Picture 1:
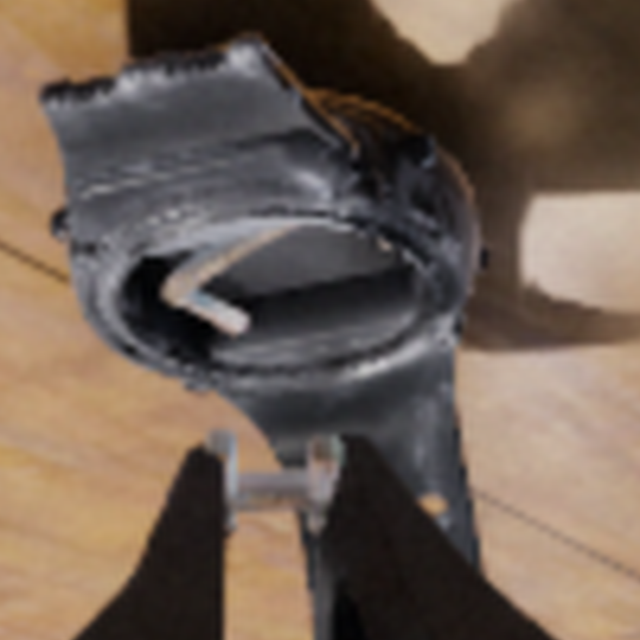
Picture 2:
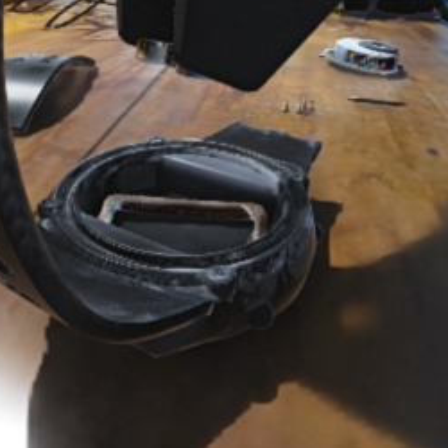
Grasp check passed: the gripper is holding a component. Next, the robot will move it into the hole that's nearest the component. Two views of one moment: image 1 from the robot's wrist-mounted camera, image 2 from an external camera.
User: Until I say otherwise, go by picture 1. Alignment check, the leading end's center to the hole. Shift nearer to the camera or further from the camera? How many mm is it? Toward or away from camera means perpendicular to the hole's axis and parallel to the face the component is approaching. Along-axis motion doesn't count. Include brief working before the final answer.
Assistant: Picture 1: leading end at (273, 469), hole at (274, 304)
Picture 2: leading end at (192, 72), hole at (181, 191)
Let g be the gap along the axis, d the offset away from picture 1's camera, and s the offset to the right in picture 1
s ≈ -0.2 mm
In picture 1 it looks 17.3 mm out along the axis: 0.87 g + 0.49 d = 17.3
In picture 2 it looks 18.7 mm out along the axis: 0.87 g - 0.31 d - 0.39 s = 18.7
Solving: g = 20.8 mm, d = -1.7 mm
So: further, 1.7 mm
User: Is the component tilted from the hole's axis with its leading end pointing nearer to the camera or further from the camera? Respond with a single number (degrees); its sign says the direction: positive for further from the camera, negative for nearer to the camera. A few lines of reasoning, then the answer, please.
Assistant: If it were straight, the component would be seen about 66° from end-on
It's seen about 52° from end-on
Its rear end leans 66 - 52 = 14° nearer to the camera, so its leading end points further from the camera
So: +14
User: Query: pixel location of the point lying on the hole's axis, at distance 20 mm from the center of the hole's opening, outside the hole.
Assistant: (275, 468)
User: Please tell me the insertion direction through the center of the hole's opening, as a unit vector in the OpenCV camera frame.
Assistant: [-0.04, -0.77, 0.63]
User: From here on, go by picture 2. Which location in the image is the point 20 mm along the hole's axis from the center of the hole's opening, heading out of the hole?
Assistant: (183, 79)
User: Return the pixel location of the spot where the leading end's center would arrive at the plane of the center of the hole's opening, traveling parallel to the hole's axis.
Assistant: (189, 187)
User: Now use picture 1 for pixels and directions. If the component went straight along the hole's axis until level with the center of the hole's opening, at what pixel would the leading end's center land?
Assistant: (272, 296)
